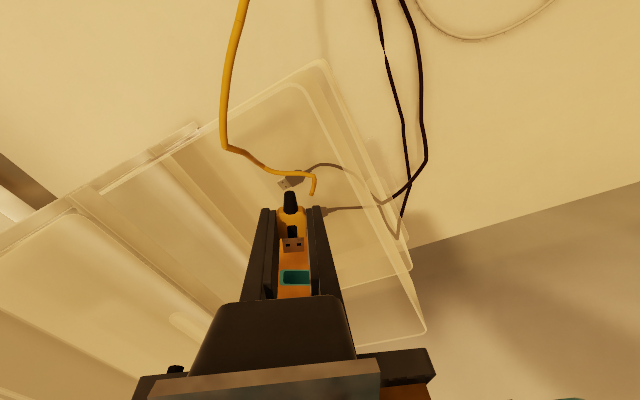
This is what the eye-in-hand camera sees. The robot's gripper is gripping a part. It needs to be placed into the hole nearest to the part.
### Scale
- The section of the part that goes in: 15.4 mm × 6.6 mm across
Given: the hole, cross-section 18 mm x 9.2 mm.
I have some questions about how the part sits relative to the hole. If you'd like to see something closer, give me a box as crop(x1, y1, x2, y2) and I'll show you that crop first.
crop(230, 160, 370, 300)
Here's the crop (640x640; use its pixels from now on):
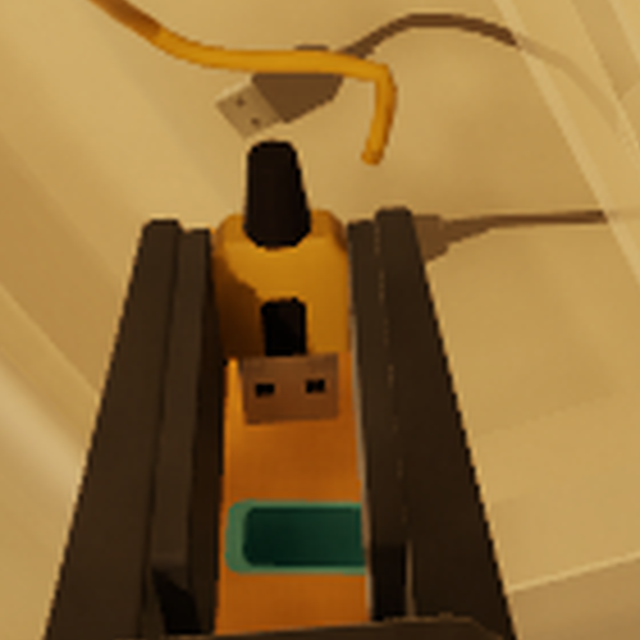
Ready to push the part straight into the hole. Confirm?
Not yet. Tilt the part's rear end 6 deg to the right and 2 deg further from the camera, pivoting on its leading end. Move the part 4.2 mm to the right and 6.2 mm nearer to the camera. Then guide it straight in.
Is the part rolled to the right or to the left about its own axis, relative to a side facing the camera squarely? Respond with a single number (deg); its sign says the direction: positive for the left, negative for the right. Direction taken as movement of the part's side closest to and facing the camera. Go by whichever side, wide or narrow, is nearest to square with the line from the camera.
2
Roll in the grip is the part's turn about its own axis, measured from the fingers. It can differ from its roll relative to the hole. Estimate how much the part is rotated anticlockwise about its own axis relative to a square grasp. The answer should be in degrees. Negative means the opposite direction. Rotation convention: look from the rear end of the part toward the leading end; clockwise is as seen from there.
1
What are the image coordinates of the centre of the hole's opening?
[313, 536]
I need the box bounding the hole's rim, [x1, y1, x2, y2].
[241, 506, 385, 566]
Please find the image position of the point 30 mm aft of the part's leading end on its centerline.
[277, 221]
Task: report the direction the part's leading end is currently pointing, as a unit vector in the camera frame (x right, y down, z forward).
[-0.01, 0.81, 0.59]
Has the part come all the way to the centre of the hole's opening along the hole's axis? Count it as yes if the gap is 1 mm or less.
no
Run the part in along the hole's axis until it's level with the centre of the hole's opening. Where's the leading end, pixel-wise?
[285, 495]
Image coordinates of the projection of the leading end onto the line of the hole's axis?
[322, 449]
